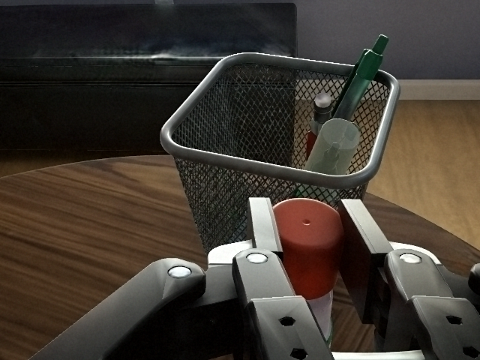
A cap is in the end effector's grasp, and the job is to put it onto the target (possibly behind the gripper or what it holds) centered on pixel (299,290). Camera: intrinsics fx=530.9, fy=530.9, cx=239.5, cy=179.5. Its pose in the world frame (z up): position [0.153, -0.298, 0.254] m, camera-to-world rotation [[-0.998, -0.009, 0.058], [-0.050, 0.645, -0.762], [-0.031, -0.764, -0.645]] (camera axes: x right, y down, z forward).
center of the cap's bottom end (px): [298, 270]
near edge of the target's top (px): [297, 318]
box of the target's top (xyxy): [266, 265, 333, 318]
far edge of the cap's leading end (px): [299, 243]
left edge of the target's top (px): [265, 287]
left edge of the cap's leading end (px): [259, 264]
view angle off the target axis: 38.2°
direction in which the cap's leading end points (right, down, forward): [-0.05, 0.80, 0.60]
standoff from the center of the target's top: 10.8 mm
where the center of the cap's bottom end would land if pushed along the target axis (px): [296, 290]
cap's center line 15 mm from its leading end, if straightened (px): [300, 239]
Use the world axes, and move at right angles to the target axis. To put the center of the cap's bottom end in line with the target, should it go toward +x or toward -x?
-x
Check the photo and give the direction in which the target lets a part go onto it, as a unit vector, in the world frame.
[0.00, 0.00, -1.00]
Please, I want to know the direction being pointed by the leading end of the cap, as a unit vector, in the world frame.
[0.08, 0.06, -0.99]
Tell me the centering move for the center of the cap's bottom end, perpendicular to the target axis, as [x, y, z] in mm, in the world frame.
[-0.8, 0.0, 0.0]
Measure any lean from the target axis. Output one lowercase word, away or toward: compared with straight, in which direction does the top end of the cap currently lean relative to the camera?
away
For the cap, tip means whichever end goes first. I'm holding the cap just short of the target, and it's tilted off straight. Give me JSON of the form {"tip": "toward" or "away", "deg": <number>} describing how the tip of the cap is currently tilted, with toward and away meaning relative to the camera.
{"tip": "toward", "deg": 3.9}
